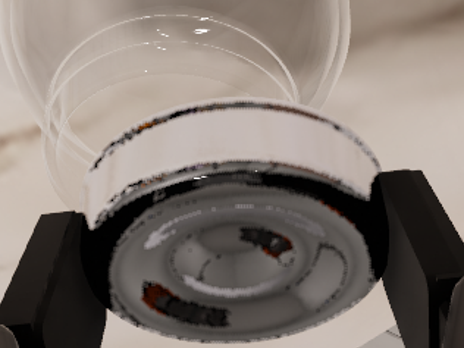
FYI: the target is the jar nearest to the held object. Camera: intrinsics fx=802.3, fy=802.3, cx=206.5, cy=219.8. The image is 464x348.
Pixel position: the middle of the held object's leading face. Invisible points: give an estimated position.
x=231, y=204
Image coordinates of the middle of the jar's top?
x=173, y=169
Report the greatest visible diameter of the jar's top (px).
257 px
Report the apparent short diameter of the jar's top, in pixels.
182 px
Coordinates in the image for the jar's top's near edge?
x=167, y=64
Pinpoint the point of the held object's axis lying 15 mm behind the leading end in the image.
x=236, y=276
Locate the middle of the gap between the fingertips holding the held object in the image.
x=235, y=232
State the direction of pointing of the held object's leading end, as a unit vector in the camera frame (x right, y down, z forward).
[-0.04, -0.79, 0.61]
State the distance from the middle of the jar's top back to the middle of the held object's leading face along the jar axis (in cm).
0.97 cm
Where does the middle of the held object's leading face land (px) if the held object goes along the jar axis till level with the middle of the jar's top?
x=229, y=165
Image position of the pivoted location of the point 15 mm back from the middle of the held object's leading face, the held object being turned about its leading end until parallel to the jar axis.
x=235, y=273
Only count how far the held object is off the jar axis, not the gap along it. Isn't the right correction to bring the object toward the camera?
No
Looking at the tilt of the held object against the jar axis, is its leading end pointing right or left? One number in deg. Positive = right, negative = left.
-1
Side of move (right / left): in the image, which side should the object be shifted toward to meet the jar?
Left
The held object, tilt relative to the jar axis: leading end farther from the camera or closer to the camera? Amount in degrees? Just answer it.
Closer, 4°
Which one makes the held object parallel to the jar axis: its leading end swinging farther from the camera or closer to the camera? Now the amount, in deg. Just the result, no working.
Farther, 4°
